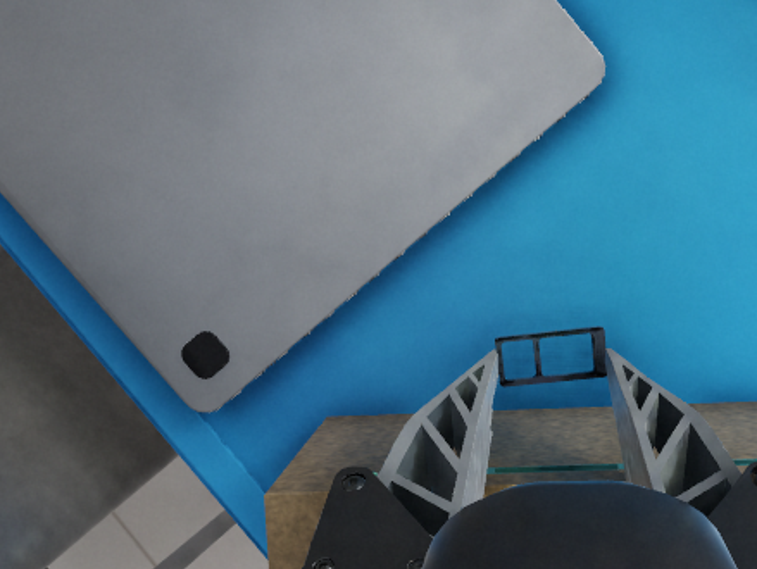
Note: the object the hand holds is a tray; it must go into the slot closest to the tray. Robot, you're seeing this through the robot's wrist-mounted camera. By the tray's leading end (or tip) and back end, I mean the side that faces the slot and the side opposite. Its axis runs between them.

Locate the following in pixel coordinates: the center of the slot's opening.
(556,468)

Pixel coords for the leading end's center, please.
(554,381)

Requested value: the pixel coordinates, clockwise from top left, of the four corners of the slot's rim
(494,468), (617,464), (619,468), (494,473)

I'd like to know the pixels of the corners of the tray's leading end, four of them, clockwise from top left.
(499,385), (606,375), (607,377), (500,387)

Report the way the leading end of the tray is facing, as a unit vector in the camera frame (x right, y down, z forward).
[0.05, 1.00, 0.06]

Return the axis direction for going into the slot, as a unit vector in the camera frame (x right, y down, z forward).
[0.04, 1.00, 0.05]

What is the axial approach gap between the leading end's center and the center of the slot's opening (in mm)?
19 mm

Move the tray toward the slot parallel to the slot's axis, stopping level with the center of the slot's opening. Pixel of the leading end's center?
(556,446)

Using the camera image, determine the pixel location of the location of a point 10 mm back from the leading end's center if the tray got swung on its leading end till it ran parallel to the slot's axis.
(552,346)

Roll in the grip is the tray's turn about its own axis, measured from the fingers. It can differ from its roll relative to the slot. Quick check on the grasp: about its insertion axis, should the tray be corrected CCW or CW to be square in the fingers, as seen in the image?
CW

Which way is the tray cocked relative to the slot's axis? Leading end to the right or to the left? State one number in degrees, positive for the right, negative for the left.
0.4

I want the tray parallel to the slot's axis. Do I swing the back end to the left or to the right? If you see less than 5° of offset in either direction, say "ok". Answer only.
ok

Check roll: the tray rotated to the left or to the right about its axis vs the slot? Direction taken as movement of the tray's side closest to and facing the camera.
Right

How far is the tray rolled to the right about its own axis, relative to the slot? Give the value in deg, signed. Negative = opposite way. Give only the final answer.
8.8

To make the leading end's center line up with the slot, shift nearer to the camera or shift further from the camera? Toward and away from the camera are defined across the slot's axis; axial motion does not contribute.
Nearer

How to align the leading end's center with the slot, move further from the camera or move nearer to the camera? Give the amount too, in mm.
Nearer, 13 mm

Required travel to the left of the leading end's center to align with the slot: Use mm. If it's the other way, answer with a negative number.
0

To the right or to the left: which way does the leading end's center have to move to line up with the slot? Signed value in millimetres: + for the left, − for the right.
0
